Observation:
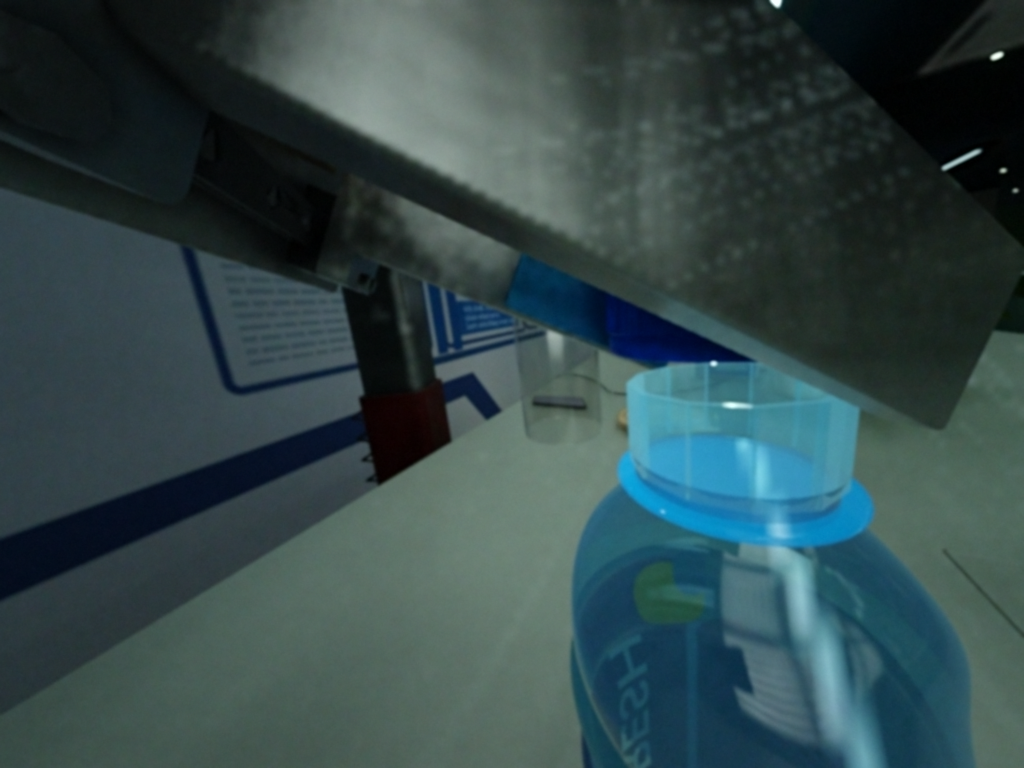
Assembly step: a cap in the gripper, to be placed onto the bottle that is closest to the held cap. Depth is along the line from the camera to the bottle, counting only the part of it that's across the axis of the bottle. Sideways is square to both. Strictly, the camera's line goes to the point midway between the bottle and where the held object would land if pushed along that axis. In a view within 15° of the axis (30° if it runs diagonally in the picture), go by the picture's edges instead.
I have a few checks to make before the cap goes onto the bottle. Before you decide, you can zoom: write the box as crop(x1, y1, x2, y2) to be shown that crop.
crop(460, 130, 970, 640)
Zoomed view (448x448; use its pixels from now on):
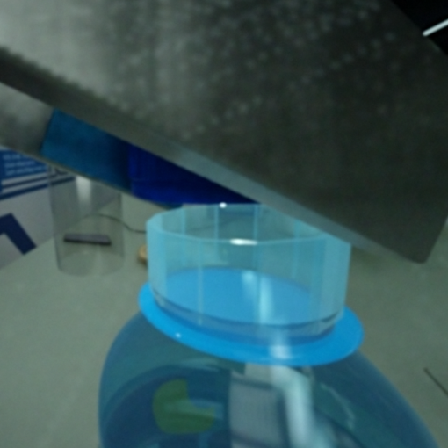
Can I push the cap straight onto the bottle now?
Not yet. Shift the cap 2 mm to the right and 3 mm nearer to the camera. Then slide it straight on.
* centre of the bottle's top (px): (233, 219)
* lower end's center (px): (225, 190)
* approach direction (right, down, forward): [0.12, 0.97, 0.21]
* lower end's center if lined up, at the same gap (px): (233, 192)
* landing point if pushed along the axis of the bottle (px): (224, 216)
